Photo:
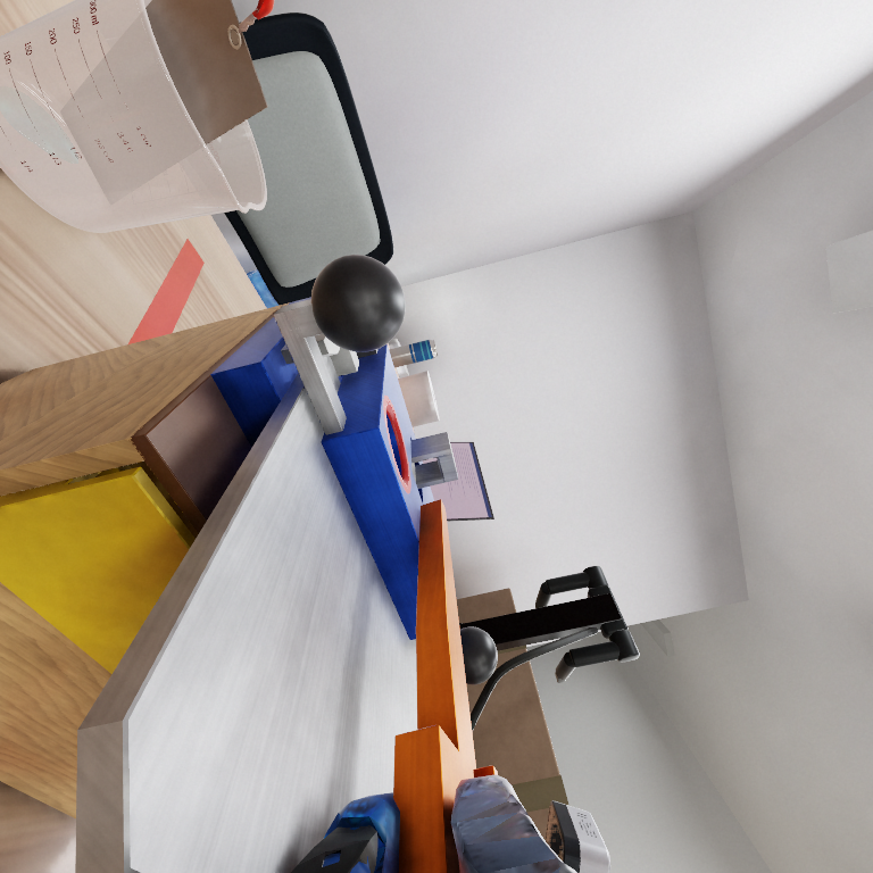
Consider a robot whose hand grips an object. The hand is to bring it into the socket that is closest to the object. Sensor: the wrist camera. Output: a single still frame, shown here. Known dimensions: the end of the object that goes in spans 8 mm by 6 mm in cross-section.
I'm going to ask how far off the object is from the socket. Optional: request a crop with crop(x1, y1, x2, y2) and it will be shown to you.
crop(340, 420, 510, 590)
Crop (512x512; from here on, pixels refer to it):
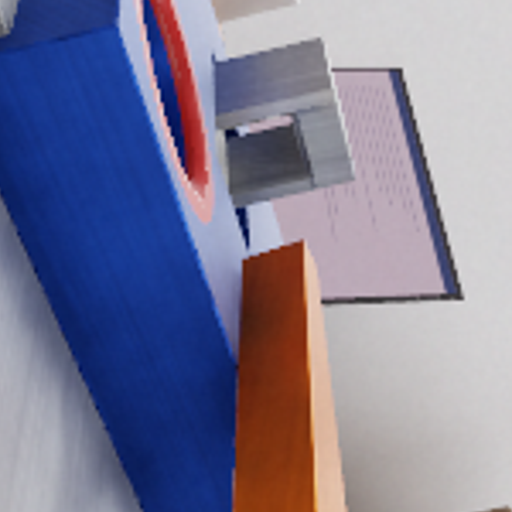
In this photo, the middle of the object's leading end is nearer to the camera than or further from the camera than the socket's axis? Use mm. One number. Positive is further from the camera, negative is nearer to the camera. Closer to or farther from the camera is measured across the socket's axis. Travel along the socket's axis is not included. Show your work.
Leading end at (279, 262), socket at (259, 155)
Gap along the axis ≈ 22.7 mm
Pushed straight in, it lands at (267, 153)
Its miss has a component of 0.9 px nearer to the camera
Scale that way ≈ 6.02 px/mm
Offset = 0.9 / 6.02 = 0.1 mm
=> -0.1
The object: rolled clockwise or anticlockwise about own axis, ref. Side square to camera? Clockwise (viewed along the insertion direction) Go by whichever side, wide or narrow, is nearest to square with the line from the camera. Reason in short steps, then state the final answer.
Across its leading end, its midline runs from (247, 272) to (310, 252)
Square to the camera, that would run from (245, 265) to (312, 259)
So it's rolled about 17° anticlockwise
=> anticlockwise
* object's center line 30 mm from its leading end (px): (294, 462)
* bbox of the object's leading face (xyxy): [240, 236, 317, 287]
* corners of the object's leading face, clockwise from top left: (240, 256), (303, 236), (317, 267), (255, 287)
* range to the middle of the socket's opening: 16.3 cm
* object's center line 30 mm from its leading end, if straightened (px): (299, 462)
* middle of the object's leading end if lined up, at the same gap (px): (269, 264)
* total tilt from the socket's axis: 1°
